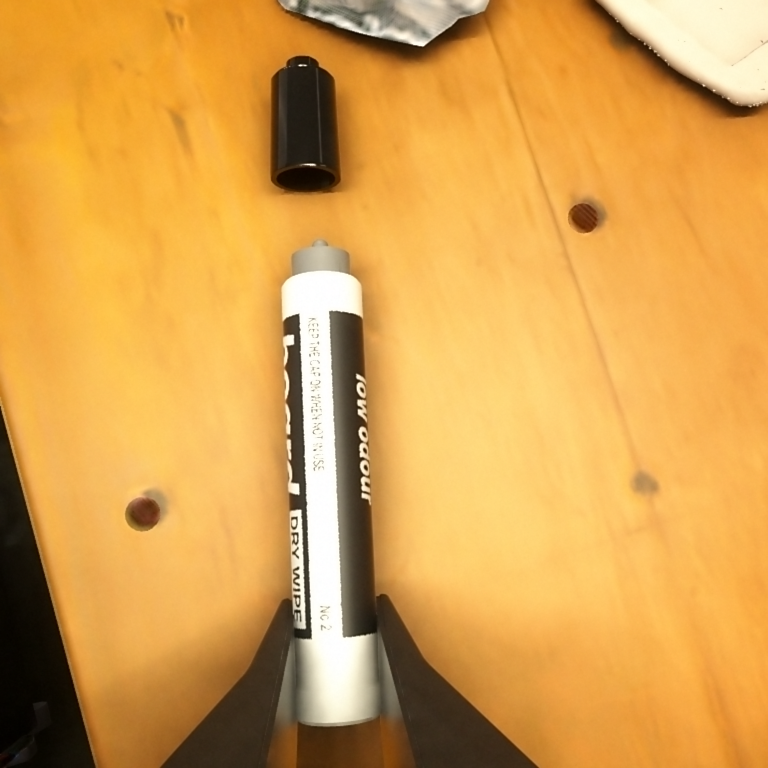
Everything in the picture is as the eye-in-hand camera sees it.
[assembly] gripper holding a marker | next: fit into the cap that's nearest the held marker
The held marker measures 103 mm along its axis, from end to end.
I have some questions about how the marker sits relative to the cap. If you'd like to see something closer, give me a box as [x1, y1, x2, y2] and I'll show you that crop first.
[130, 0, 560, 430]
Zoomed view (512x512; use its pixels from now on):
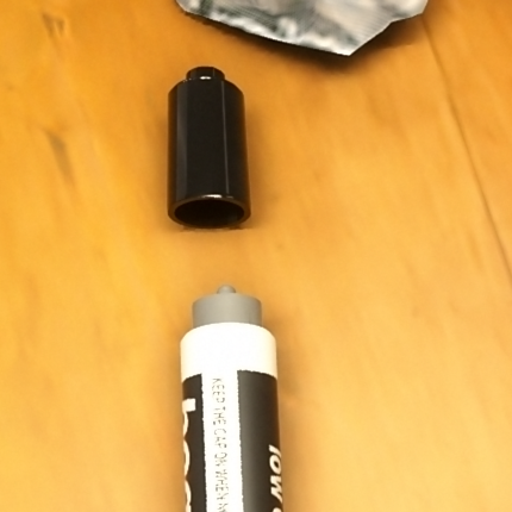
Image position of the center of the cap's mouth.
(209, 213)
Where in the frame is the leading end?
(226, 284)
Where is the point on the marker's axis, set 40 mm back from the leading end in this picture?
(234, 490)
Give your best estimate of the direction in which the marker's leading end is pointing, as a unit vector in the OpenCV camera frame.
[-0.05, -0.98, 0.20]
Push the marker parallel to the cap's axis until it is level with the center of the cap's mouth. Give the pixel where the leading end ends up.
(223, 198)
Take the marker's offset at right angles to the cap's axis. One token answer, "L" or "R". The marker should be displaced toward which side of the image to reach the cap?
L
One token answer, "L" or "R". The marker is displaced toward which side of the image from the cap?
R
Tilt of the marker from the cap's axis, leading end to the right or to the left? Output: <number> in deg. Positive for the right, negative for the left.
0
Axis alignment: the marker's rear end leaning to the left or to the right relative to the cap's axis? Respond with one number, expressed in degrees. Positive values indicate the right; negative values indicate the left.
0
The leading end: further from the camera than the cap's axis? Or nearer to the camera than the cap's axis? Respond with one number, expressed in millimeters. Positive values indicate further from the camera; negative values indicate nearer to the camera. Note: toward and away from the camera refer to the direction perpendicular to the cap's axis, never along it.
-7.4
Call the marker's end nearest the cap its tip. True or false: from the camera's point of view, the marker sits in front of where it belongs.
True
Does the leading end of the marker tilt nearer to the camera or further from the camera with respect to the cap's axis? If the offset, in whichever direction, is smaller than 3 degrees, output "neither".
Further
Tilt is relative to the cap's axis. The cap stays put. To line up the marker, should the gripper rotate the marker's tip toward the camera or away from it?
Rotate the tip 4° toward the camera.
